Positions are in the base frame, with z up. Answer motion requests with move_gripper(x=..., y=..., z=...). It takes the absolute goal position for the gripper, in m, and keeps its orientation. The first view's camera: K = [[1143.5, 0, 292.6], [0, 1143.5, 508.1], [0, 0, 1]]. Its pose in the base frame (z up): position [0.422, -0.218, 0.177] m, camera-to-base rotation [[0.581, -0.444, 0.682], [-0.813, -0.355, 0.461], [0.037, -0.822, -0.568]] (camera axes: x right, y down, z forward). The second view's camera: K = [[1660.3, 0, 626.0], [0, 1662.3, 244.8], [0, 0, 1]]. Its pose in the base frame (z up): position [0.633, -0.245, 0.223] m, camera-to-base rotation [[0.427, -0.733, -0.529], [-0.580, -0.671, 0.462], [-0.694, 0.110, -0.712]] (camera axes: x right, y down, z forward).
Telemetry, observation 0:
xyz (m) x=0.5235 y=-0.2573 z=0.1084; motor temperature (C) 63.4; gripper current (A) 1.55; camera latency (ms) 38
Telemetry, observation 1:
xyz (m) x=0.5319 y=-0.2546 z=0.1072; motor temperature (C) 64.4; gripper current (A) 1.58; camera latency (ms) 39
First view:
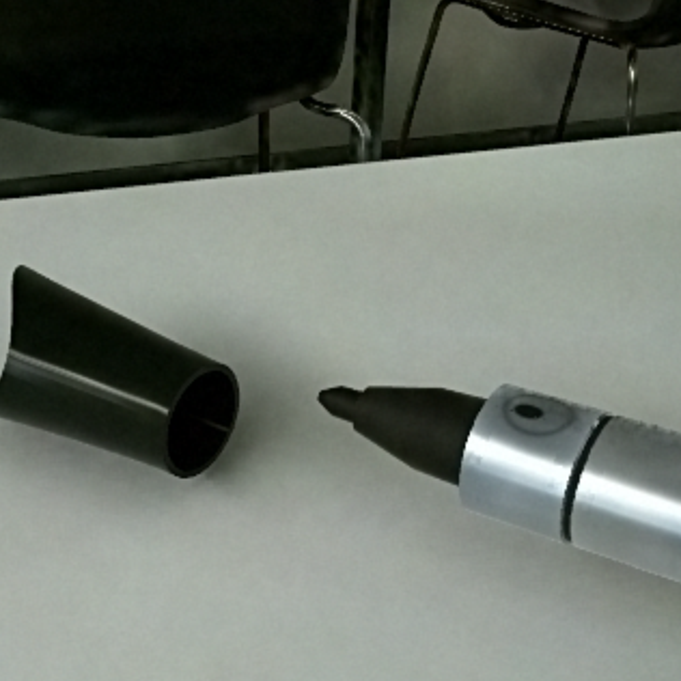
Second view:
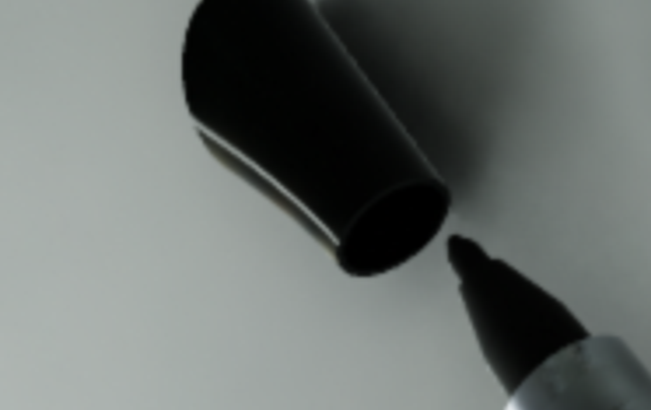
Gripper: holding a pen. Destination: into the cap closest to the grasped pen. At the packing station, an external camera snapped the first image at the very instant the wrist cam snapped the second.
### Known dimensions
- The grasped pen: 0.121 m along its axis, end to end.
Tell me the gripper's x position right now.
0.5319

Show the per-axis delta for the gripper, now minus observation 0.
x=0.0084 y=0.0027 z=-0.0012
